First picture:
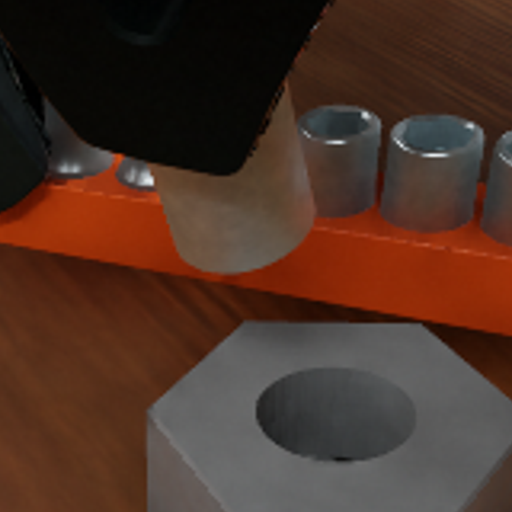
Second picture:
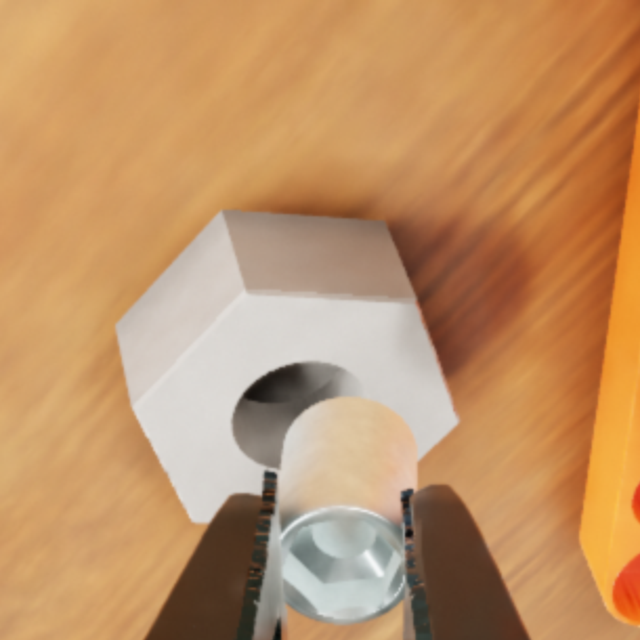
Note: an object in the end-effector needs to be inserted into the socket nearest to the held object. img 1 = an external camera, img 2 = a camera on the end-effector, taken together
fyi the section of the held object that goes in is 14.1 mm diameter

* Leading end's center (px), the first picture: (244, 228)
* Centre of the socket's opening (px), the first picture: (335, 412)
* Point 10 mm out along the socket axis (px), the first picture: (343, 333)
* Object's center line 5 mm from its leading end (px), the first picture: (234, 189)
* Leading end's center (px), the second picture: (350, 451)
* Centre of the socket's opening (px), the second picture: (301, 417)
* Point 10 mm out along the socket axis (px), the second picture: (318, 474)
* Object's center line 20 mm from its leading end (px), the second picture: (344, 565)
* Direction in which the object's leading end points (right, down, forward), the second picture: [0.04, -0.53, 0.84]
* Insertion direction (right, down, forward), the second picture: [-0.20, -0.65, 0.73]
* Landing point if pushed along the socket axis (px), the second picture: (313, 340)
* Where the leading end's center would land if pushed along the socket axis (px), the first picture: (238, 383)
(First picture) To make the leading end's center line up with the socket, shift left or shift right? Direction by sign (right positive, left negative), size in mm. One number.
10.2
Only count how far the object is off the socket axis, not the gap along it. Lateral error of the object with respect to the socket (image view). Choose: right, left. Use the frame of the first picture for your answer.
Left
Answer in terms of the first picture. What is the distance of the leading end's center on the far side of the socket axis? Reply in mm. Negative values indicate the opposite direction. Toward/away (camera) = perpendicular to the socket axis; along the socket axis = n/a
4.3
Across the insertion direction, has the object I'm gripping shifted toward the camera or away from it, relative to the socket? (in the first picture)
It has shifted away from the camera.
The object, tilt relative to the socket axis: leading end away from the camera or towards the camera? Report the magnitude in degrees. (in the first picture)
Away, 11.1 deg
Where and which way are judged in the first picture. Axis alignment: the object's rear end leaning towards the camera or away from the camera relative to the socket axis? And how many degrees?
Towards, 11.1 deg
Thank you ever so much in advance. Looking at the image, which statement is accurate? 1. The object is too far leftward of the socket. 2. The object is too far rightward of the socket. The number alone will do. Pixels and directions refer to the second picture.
2
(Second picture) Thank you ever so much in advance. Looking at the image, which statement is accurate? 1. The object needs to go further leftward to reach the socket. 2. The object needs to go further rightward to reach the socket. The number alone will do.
1
